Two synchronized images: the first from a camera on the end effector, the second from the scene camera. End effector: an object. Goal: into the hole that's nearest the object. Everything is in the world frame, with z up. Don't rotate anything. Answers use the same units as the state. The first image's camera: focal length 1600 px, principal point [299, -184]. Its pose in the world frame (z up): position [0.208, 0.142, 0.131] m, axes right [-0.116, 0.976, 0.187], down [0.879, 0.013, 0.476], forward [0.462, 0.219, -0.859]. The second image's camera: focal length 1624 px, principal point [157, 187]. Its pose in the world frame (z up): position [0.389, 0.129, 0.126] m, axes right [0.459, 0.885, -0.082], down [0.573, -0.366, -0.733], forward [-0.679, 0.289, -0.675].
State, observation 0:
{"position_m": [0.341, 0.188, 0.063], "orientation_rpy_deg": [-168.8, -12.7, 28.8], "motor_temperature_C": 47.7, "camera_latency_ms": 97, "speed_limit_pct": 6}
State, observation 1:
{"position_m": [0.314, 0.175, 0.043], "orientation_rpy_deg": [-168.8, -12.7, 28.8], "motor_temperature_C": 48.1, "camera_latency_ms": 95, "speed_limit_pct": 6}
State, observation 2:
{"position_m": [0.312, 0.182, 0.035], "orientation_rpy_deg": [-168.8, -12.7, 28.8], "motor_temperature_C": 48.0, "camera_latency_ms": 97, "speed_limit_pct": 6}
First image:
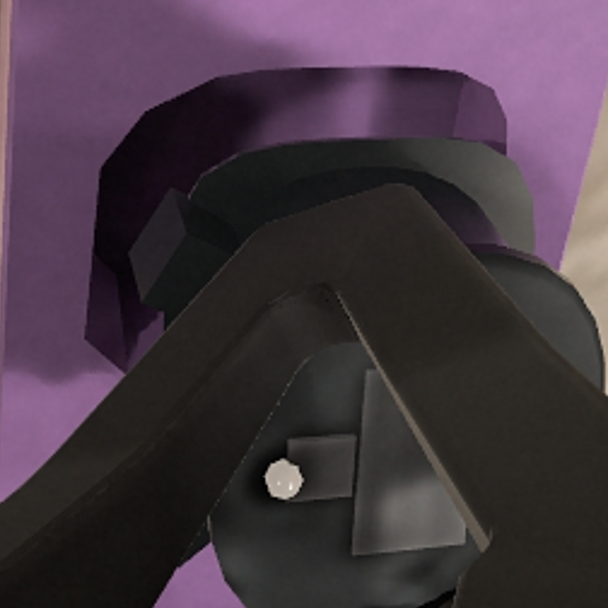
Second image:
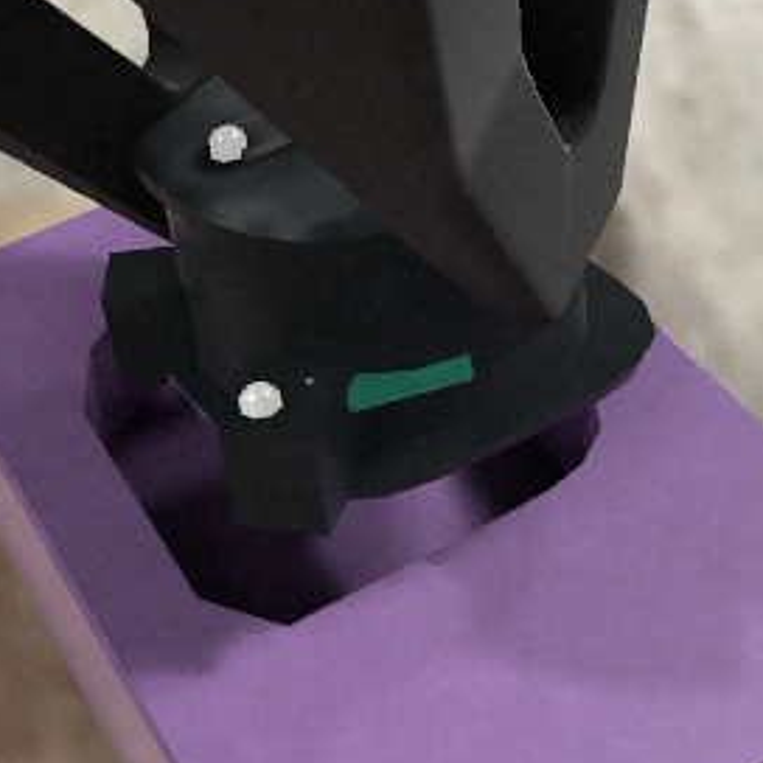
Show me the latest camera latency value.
97 ms
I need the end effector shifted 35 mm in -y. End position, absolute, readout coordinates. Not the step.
[0.312, 0.147, 0.035]
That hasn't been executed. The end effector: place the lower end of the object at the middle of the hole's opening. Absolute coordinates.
[0.308, 0.180, 0.027]
